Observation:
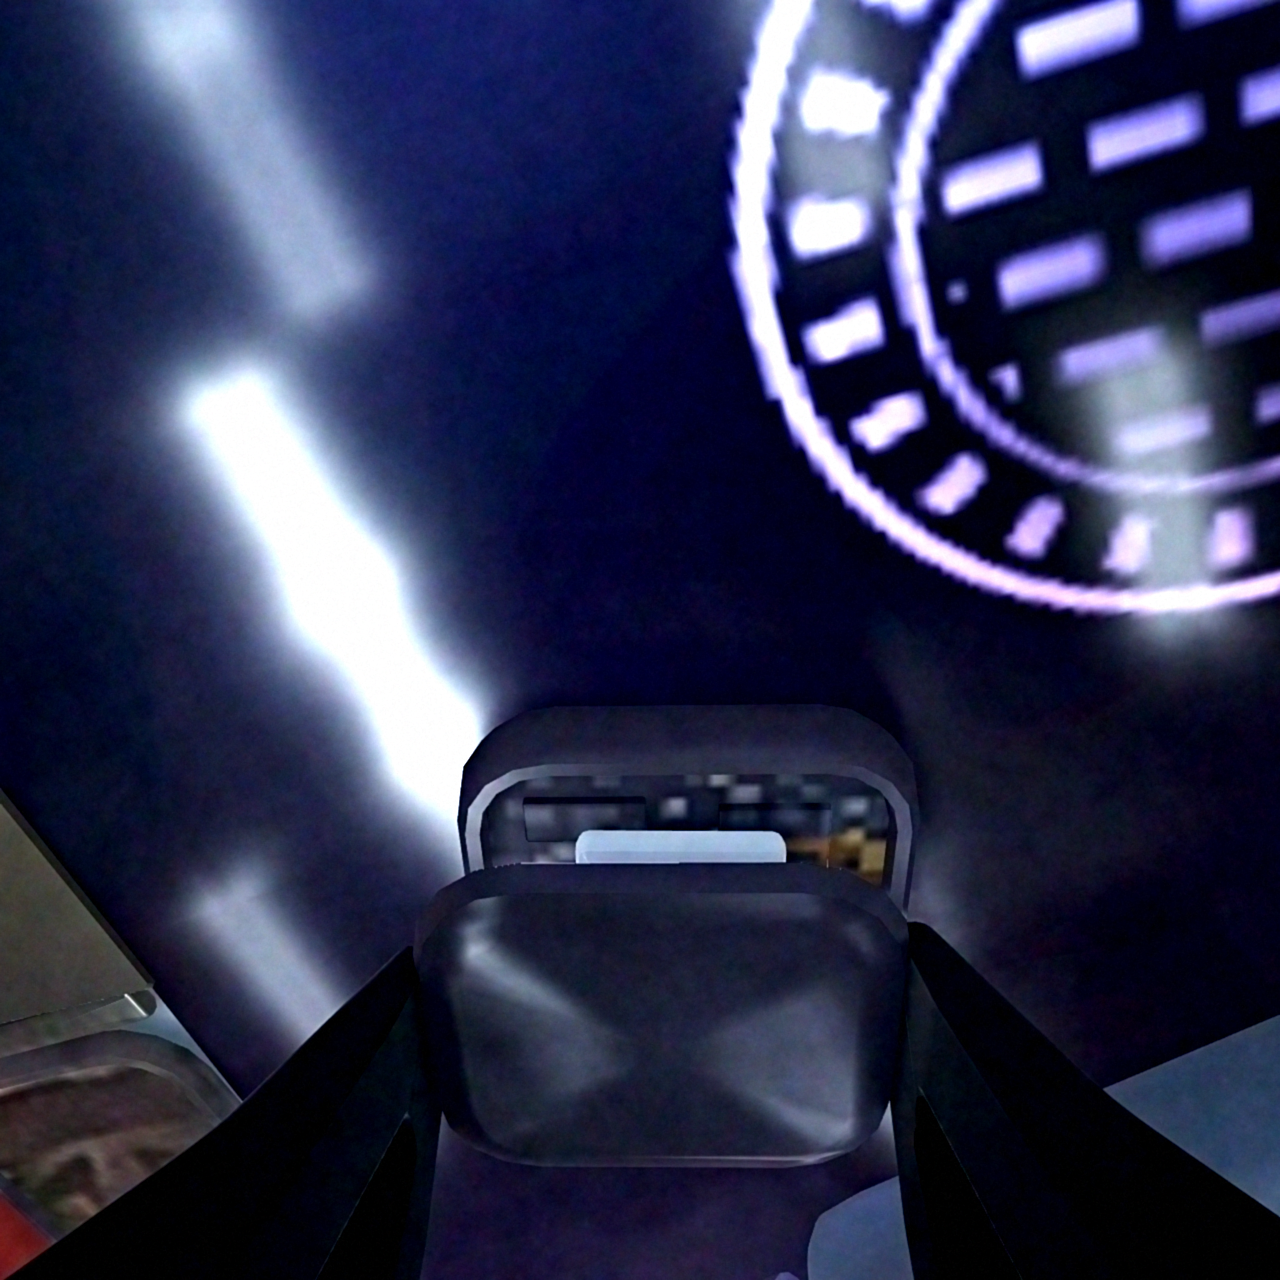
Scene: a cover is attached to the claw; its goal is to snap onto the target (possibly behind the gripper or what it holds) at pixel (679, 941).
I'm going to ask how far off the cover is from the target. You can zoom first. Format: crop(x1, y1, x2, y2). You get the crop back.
crop(150, 490, 940, 1280)
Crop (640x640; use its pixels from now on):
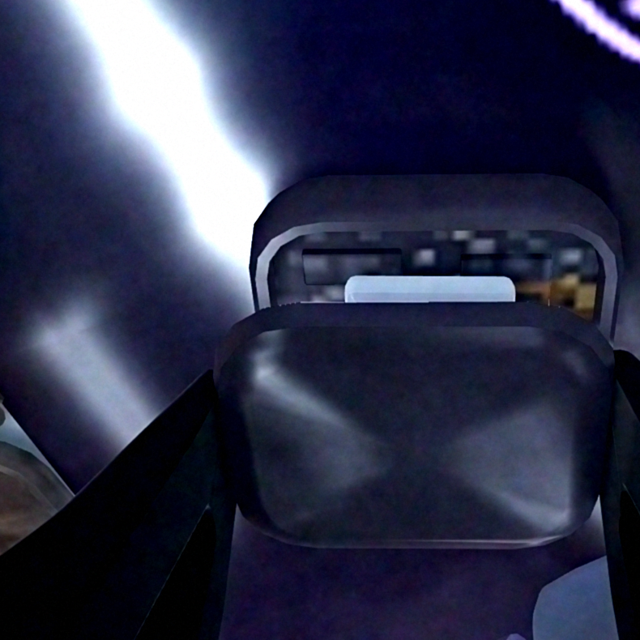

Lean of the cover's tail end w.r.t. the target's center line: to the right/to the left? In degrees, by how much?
0°

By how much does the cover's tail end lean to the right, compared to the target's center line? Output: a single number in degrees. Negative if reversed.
0

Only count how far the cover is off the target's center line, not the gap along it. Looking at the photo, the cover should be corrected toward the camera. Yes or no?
No

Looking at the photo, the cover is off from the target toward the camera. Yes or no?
Yes

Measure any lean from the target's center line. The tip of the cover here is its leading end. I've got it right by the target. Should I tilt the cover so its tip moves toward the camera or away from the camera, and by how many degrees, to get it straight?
Tip toward the camera, 3°

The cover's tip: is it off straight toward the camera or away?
Away, by 3°.

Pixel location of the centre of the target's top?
(429, 365)

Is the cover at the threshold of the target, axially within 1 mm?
No

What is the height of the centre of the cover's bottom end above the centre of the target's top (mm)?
11 mm

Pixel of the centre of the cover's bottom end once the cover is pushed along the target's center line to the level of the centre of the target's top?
(414, 350)

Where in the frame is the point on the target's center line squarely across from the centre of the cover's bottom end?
(430, 438)
